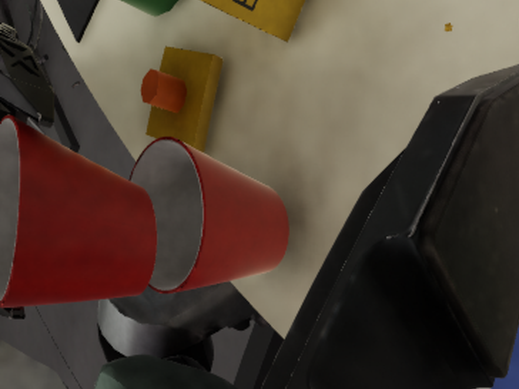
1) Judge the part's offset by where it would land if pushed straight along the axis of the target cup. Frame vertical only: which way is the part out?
Toward the bottom
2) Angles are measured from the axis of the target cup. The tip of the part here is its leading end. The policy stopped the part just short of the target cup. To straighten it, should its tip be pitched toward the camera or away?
Its tip should be pitched away from the camera.
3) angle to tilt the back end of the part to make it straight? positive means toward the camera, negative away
+6°
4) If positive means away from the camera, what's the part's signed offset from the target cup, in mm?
-6.9 mm
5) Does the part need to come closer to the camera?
No.
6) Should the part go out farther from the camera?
Yes
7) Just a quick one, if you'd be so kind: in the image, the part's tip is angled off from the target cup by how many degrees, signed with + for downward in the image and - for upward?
+2°
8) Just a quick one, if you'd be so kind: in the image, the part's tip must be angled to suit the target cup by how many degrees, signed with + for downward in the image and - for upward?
-2°
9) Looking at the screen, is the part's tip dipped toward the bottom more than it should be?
Yes
